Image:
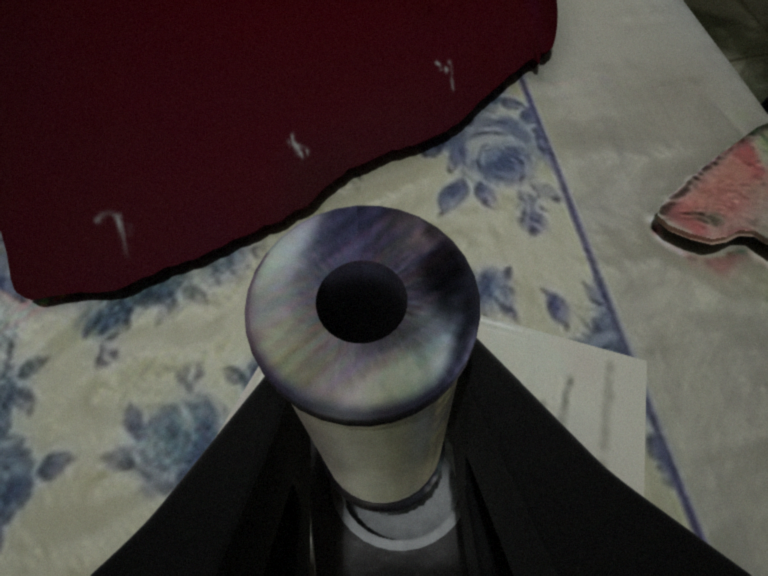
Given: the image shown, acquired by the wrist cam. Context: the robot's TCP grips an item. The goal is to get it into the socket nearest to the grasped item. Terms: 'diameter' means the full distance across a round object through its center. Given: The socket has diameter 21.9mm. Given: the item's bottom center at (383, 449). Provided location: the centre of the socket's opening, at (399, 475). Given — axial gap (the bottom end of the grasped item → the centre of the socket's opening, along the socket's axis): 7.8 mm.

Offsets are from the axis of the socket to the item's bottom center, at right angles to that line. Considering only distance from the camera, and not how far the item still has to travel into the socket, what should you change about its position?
Move it closer to the camera

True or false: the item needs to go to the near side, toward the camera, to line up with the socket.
True

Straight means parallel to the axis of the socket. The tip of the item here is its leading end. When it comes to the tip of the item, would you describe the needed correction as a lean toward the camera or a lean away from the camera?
Toward

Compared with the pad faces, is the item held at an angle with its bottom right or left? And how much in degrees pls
0°

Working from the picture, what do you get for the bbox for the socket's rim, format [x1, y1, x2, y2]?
[339, 416, 461, 540]

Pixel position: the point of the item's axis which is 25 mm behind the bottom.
(377, 409)

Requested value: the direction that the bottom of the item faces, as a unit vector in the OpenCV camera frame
[0.03, 0.45, 0.89]

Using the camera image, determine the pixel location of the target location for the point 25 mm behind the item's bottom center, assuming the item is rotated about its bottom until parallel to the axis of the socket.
(373, 391)

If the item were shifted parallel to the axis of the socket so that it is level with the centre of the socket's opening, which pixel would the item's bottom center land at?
(385, 463)
